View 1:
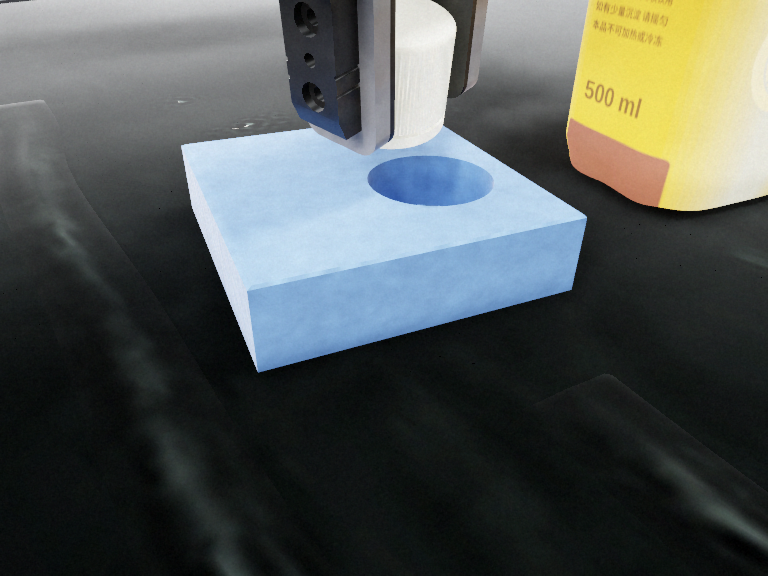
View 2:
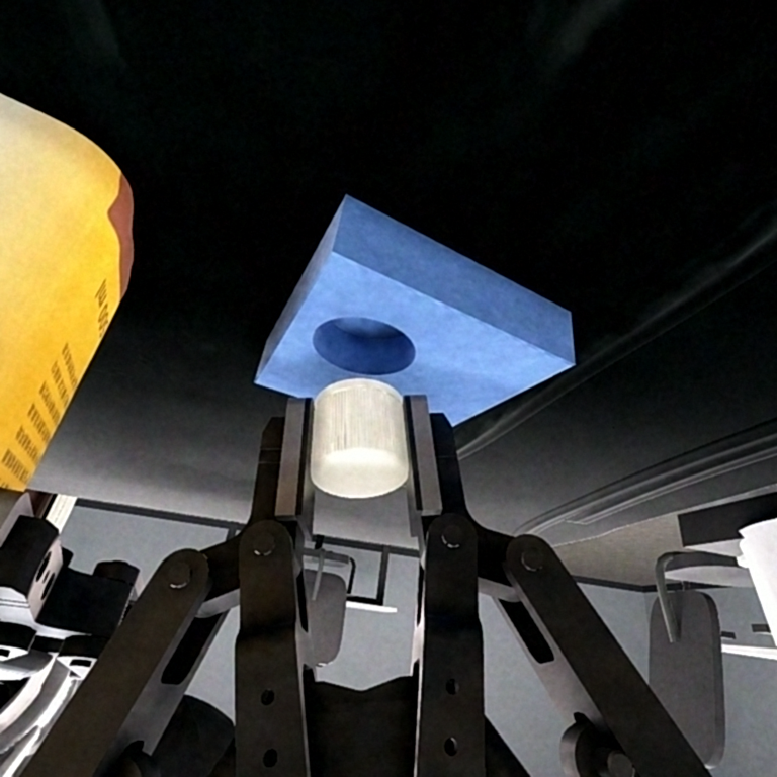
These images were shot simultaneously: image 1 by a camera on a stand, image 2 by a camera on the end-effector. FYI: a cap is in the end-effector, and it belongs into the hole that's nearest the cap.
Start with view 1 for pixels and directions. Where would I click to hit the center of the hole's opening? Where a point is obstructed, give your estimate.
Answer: [430, 178]

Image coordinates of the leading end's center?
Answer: [386, 115]

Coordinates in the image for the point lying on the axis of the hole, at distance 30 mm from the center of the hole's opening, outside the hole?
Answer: [437, 55]

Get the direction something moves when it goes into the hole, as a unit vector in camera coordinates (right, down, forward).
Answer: [-0.01, 0.84, 0.55]

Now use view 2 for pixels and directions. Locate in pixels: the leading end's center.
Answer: [358, 407]

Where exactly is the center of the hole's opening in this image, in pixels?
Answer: [363, 349]

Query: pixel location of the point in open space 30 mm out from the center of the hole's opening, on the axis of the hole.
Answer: [347, 439]

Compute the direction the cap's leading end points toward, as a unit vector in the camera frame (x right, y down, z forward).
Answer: [-0.06, -0.78, 0.63]

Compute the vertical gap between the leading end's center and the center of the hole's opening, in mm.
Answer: 13 mm

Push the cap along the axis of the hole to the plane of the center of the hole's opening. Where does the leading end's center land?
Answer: [364, 372]

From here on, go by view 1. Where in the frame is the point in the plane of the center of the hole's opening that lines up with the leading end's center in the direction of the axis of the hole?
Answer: [386, 164]

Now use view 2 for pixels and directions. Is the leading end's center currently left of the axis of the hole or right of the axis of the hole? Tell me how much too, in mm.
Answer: Right, 2 mm

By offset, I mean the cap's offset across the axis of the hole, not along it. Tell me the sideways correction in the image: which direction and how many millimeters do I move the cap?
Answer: Left, 2 mm

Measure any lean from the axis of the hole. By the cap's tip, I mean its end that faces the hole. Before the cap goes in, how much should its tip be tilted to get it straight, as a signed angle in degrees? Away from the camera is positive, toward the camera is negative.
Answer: -12.5°

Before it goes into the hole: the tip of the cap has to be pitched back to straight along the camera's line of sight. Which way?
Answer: Toward the lens

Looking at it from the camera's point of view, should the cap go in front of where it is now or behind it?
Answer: front

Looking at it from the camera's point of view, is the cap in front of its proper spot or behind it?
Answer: behind

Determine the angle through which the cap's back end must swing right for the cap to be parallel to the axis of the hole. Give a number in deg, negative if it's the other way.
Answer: -8.7

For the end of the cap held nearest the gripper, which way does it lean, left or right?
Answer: right
